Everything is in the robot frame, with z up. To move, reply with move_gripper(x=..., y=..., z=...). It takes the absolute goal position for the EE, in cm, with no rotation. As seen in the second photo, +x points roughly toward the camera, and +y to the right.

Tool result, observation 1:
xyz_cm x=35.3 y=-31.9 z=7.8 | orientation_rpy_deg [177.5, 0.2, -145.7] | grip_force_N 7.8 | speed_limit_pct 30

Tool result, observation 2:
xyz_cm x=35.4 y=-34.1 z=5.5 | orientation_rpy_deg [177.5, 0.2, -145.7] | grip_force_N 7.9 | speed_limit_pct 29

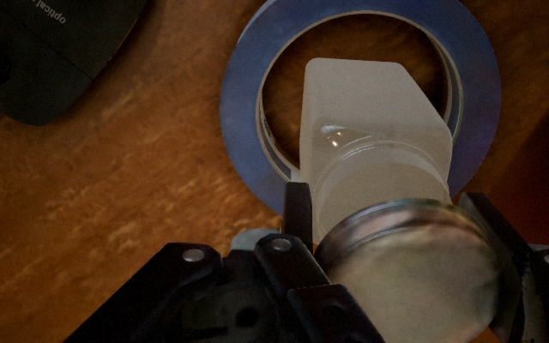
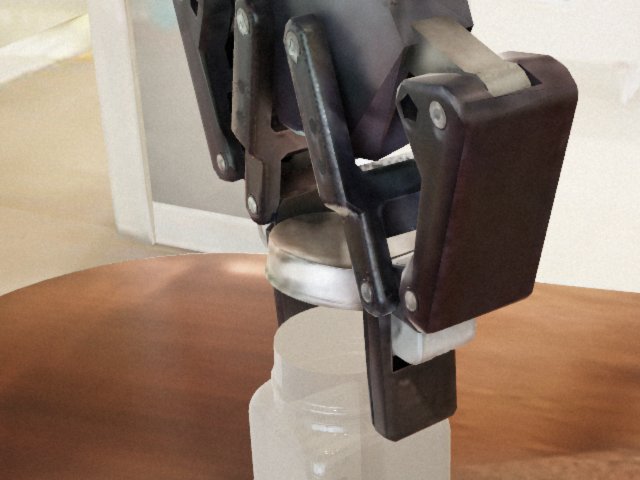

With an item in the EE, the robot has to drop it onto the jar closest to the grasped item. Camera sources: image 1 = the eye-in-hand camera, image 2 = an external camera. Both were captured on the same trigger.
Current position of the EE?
x=35.4 y=-34.1 z=5.5
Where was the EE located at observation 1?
x=35.3 y=-31.9 z=7.8
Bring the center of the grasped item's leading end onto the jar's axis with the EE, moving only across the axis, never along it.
move_gripper(x=35.8, y=-34.4, z=5.5)
